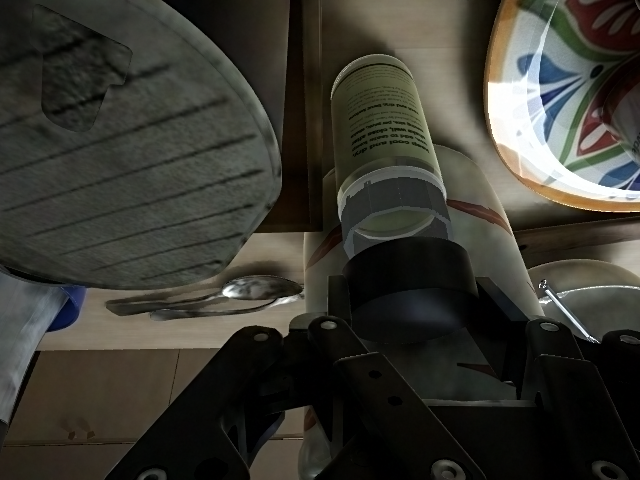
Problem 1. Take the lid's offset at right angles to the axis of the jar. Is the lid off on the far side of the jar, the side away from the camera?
Yes

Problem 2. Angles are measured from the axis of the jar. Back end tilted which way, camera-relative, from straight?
Away from the camera.
